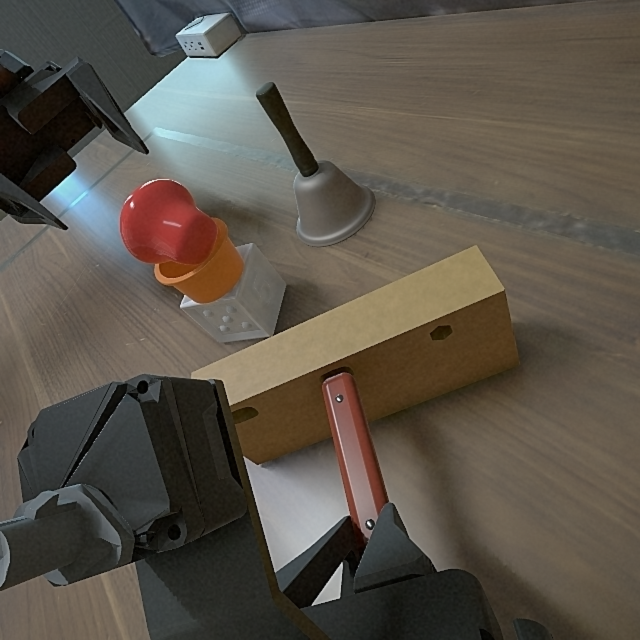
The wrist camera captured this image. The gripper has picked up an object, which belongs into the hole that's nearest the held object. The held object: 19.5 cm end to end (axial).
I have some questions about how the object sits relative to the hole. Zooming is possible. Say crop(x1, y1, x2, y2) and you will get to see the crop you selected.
crop(270, 350, 440, 520)
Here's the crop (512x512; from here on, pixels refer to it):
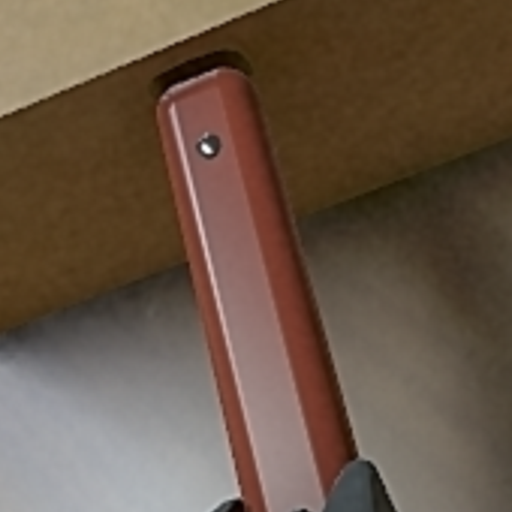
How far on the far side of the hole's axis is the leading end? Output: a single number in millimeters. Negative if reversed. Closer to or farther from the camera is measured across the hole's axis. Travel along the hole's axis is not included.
-4.0
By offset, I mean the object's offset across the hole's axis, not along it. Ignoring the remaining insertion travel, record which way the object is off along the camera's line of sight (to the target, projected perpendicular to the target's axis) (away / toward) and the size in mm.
Toward, 4.0 mm
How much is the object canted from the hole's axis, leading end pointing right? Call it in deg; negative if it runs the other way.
-1
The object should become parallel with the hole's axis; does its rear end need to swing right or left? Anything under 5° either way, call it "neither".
neither
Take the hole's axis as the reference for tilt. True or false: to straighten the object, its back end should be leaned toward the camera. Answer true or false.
true
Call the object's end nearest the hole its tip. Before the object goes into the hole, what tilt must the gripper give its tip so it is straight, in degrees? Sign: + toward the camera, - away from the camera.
-7°
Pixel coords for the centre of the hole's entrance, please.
[199, 79]
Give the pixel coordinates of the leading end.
[202, 82]
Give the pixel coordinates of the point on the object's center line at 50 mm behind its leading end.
[277, 381]
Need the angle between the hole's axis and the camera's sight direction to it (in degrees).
55°
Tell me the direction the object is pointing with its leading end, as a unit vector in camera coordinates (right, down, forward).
[-0.20, -0.80, 0.57]
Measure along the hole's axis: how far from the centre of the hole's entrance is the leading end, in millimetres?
3.6 mm
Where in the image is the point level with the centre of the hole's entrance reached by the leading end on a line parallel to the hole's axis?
[198, 65]
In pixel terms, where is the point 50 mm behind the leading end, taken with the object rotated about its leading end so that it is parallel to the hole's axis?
[269, 367]
